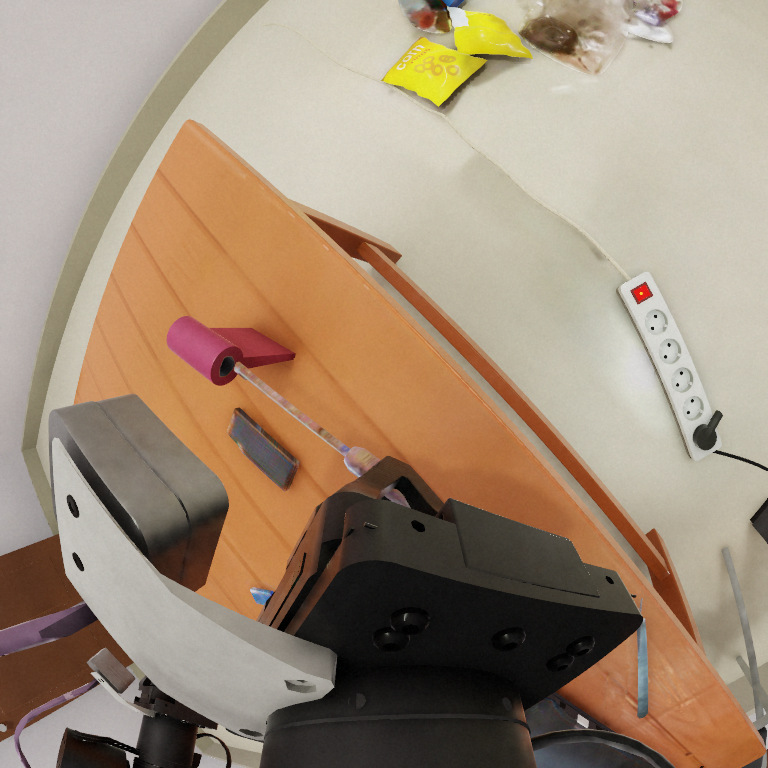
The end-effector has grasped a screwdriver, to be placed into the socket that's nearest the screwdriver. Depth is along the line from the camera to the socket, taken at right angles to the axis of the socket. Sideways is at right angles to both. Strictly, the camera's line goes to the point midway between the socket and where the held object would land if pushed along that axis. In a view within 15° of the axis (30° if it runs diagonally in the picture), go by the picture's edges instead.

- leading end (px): [236, 365]
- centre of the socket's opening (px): [227, 366]
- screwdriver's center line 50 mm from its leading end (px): [308, 423]
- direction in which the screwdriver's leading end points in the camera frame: [-0.80, -0.53, 0.28]
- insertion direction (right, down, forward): [-0.83, -0.46, 0.31]
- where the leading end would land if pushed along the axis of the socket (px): [235, 365]
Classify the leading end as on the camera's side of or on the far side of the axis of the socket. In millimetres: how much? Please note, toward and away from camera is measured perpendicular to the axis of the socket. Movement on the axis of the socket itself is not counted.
far side, 4.6 mm
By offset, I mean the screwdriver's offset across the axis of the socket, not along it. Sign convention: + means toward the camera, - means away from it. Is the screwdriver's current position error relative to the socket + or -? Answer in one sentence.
The error is -.
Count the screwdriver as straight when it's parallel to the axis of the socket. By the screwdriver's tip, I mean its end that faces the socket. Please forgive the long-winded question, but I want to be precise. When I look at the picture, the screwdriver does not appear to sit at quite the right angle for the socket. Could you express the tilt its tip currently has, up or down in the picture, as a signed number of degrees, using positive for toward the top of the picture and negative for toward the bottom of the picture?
+4°
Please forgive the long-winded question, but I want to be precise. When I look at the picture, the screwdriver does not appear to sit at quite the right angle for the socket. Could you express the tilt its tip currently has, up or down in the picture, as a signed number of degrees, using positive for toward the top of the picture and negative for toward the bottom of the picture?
+4°
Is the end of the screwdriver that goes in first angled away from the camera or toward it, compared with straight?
toward
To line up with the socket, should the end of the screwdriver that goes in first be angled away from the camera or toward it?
away
